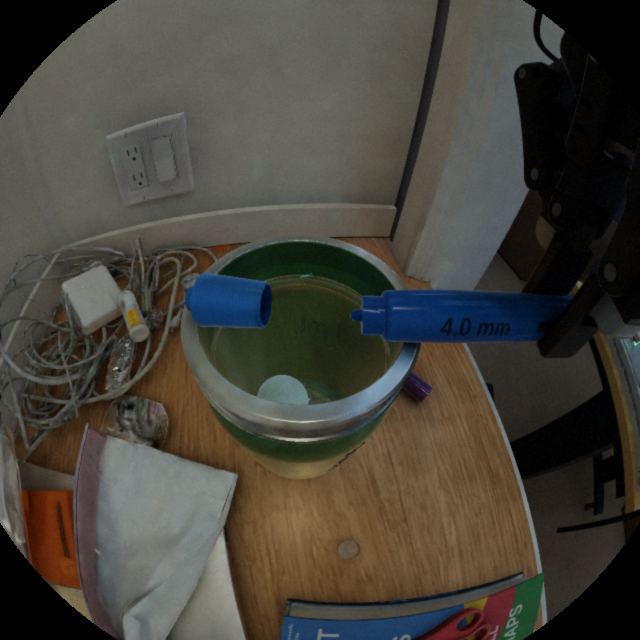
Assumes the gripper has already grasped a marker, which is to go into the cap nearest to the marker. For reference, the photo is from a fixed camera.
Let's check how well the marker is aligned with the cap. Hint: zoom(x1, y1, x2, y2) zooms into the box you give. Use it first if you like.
zoom(160, 160, 500, 500)
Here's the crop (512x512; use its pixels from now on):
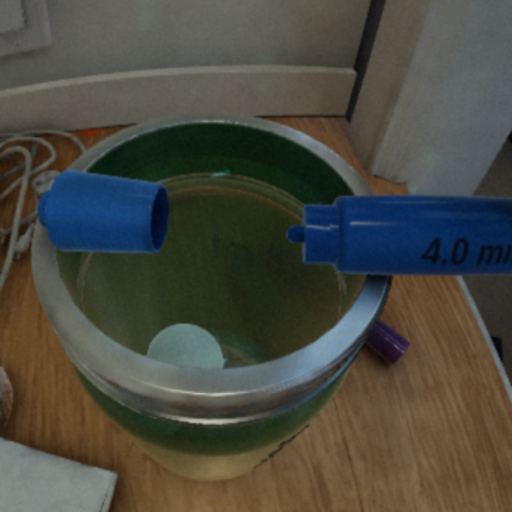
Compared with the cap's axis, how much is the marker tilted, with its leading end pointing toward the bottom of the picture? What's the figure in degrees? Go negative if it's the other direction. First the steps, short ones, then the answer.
Leading end at (286, 234)
50 mm back along its center line: (498, 236)
If it were straight, that would be at (495, 255)
The difference has a component of 19.5 px toward the top of the picture
At about 4.32 px/mm, that's 19.5 / 4.32 = 4.5 mm
Its rear end leans asin(4.5 / 50) = 5° that way, so its leading end points toward the bottom of the picture
So: 5
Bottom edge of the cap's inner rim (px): (157, 250)
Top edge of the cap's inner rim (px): (163, 187)
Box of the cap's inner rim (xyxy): [150, 187, 168, 249]
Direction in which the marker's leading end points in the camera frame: [-1.00, -0.01, 0.08]
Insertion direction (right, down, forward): [-0.99, -0.10, 0.06]
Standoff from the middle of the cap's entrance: 26.0 mm
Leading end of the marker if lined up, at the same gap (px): (287, 230)
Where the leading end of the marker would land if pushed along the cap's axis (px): (164, 222)
